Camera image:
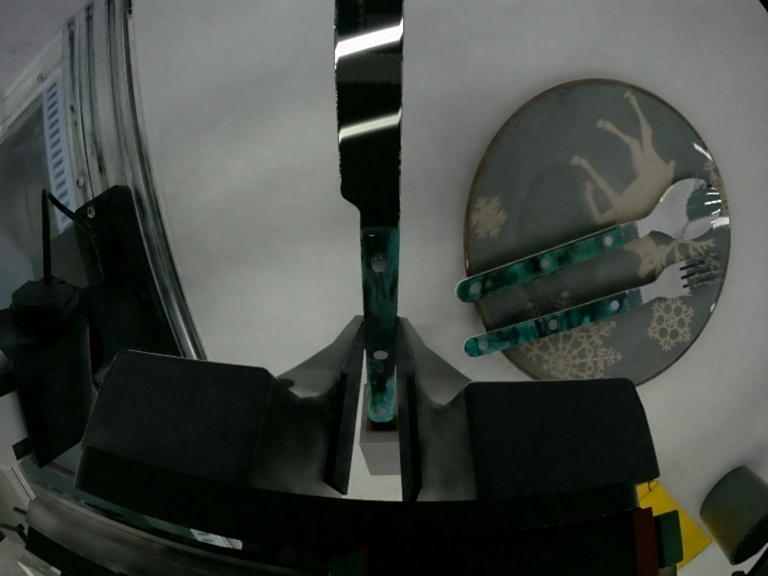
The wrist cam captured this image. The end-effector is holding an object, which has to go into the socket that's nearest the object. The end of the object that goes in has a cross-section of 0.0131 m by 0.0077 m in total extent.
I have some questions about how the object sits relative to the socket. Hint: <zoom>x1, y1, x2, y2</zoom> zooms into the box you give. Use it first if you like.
<zoom>320, 340, 430, 450</zoom>
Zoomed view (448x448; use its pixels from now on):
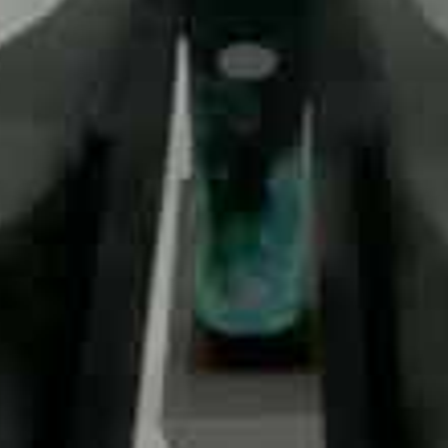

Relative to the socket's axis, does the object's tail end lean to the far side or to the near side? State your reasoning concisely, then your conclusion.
If it were straight, the object would be seen about 33° from end-on
It's seen about 29° from end-on
Its tail end leans 33 - 29 = 4° to the near side, so its leading end points to the far side
Answer: near side

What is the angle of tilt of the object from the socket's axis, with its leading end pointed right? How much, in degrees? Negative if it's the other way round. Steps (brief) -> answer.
Leading end at (249, 312)
50 mm back along its center line: (248, 86)
If it were straight, that would be at (194, 65)
The difference has a component of 47.6 px right
At about 9.26 px/mm, that's 47.6 / 9.26 = 5.1 mm
Its tail end leans asin(5.1 / 50) = 6° that way, so its leading end points left
Answer: -6

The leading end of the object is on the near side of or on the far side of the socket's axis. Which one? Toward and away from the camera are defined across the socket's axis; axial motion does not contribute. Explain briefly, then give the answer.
Leading end at (249, 312), socket at (257, 340)
Gap along the axis ≈ 5.4 mm
Pushed straight in, it lands at (254, 333)
Its miss has a component of 7.5 px to the far side
Scale that way ≈ 6.12 px/mm
Offset = 7.5 / 6.12 = 1.2 mm
Answer: far side

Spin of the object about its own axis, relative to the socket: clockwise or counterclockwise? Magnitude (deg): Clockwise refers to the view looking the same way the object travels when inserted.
counterclockwise, 1°
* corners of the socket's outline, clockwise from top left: (204, 313), (312, 310), (311, 368), (200, 371)
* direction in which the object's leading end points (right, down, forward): [0.00, 0.75, 0.66]
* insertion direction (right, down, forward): [0.11, 0.79, 0.61]
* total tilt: 8°
